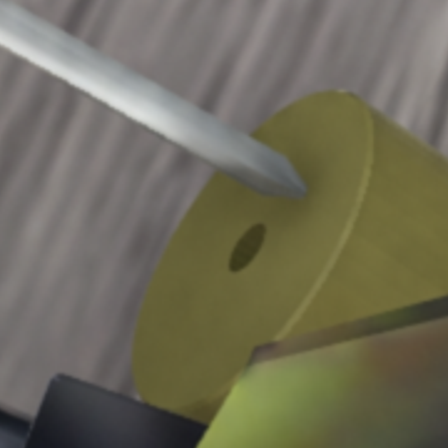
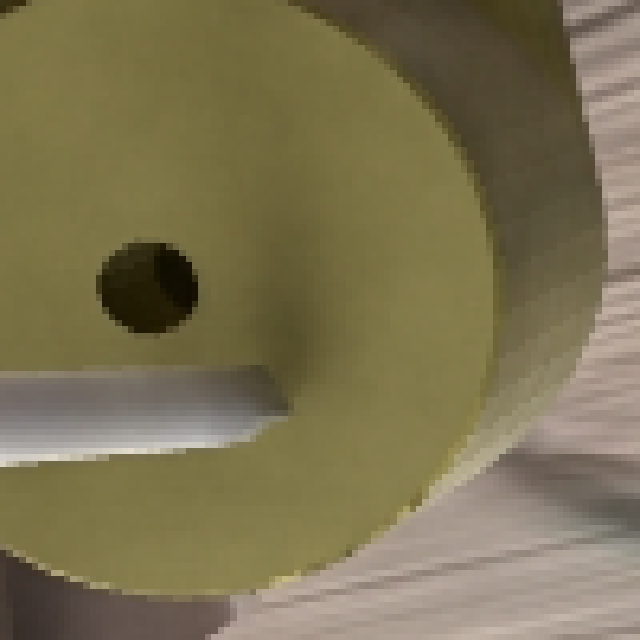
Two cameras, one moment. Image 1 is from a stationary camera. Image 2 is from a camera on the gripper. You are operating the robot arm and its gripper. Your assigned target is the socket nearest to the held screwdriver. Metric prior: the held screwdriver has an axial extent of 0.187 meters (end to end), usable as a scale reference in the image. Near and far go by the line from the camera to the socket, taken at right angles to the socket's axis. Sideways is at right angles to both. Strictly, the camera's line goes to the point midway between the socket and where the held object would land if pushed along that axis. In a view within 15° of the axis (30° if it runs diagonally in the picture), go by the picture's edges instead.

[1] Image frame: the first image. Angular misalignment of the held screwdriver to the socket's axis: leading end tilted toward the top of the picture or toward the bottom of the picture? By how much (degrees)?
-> 4° up

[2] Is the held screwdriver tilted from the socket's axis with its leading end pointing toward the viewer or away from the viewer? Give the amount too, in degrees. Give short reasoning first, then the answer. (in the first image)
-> If it were straight, the held screwdriver would be seen about 66° from end-on
It's seen about 73° from end-on
Its back end leans 73 - 66 = 7° away from the viewer, so its leading end points toward the viewer
Answer: 7° toward

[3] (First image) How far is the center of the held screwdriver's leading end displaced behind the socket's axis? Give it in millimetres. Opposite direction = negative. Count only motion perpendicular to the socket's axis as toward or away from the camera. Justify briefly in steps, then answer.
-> The first image: leading end at (304, 193), socket at (247, 247)
The second image: leading end at (278, 401), socket at (147, 288)
Let g be the gap along the axis, d the offset away from the first image's camera, and s the offset downward in the first image
s ≈ -8.4 mm
In the first image it looks -2.0 mm out along the axis: 0.92 g + 0.4 d = -2.0
In the second image it looks 9.5 mm across the axis (down is positive): -0.9 d - 0.43 s = 9.5
Solving: g = 0.7 mm, d = -6.5 mm
Answer: -6.5

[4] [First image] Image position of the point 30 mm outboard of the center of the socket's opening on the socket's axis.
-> (32, 107)

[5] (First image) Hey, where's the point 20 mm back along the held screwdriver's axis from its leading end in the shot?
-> (149, 105)

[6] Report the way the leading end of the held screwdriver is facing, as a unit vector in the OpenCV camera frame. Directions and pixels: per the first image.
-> [0.83, 0.48, 0.28]

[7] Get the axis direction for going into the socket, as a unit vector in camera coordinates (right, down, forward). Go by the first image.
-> [0.76, 0.52, 0.39]

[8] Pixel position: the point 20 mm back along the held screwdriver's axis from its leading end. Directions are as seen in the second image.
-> (159, 409)

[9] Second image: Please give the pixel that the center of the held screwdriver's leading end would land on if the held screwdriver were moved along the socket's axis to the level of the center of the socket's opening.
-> (281, 399)

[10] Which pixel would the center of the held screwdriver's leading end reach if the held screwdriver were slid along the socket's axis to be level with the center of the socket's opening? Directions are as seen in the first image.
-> (309, 197)
